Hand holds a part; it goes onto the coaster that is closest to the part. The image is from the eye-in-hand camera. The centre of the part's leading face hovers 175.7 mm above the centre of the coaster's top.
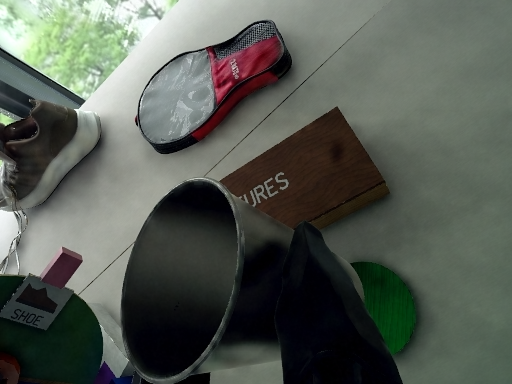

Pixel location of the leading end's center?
[320, 300]
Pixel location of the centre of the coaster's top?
[364, 308]
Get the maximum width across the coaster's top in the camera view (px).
103 px
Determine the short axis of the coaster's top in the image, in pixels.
92 px
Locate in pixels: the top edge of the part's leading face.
[319, 253]
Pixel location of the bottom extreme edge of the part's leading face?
[323, 353]
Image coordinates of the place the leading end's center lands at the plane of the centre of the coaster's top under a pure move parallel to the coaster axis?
[383, 312]
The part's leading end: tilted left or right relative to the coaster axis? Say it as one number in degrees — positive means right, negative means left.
+14.7
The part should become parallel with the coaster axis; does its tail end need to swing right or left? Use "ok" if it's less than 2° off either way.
Right
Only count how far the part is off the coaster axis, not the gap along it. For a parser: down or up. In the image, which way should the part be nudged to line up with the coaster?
up
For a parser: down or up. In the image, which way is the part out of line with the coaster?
down
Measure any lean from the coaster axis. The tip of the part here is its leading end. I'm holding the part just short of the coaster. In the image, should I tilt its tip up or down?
Up
